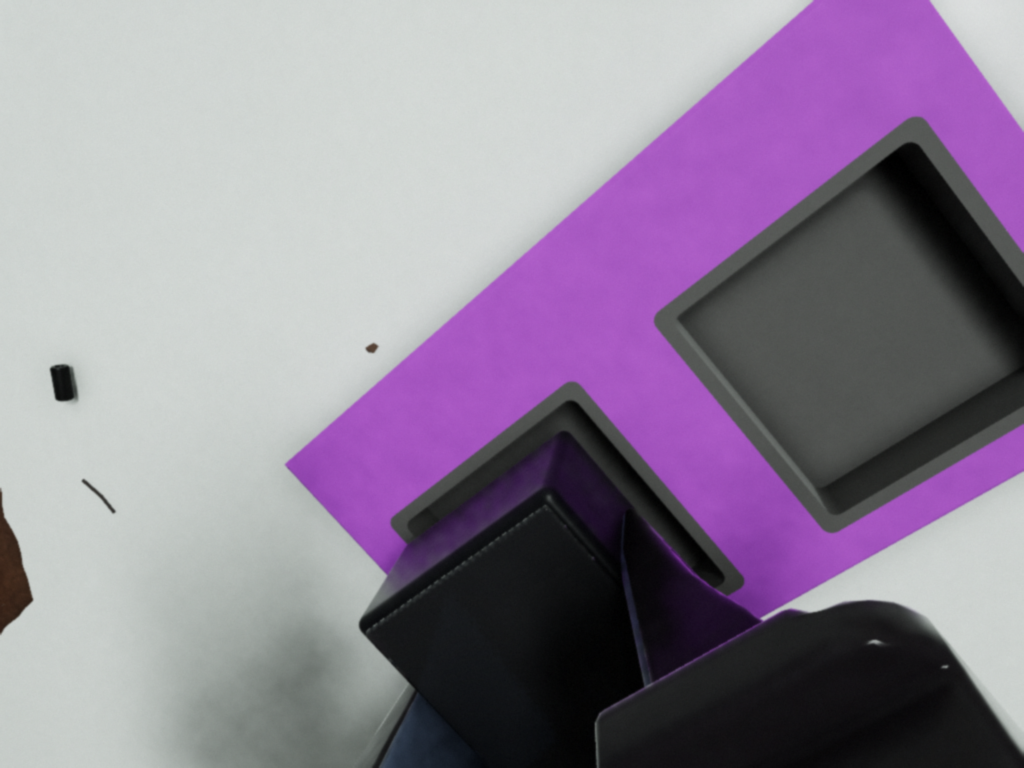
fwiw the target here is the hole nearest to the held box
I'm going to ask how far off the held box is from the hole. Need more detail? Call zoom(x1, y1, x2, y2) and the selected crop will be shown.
zoom(250, 208, 810, 768)
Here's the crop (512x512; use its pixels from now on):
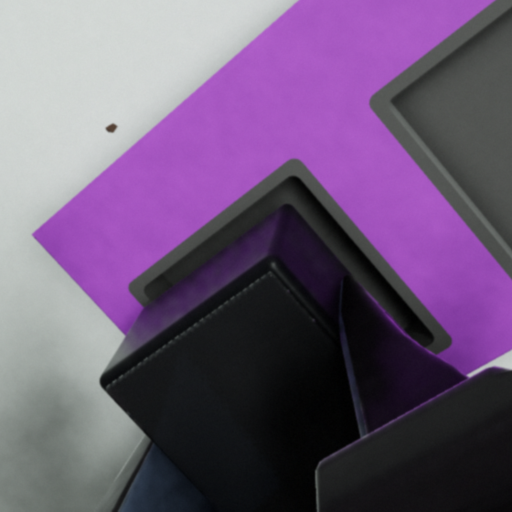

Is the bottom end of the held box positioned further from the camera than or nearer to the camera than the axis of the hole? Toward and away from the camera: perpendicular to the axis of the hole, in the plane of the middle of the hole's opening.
further

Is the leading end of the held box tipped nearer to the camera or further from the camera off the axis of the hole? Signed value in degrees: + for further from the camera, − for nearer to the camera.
0.4

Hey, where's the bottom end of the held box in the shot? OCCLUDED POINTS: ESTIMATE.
(278, 332)

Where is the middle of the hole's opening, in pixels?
(283, 313)

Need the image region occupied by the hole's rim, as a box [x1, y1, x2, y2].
[140, 172, 437, 436]

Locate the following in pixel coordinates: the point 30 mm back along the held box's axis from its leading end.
(261, 417)

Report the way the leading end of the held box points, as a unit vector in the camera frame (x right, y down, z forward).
[0.17, -0.29, 0.94]

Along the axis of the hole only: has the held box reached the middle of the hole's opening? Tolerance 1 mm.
no

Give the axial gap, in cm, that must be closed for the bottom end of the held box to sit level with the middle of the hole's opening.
0.30 cm

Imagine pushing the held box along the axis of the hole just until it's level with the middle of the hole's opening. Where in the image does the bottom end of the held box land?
(280, 325)

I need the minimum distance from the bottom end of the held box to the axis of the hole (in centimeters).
0.35 cm
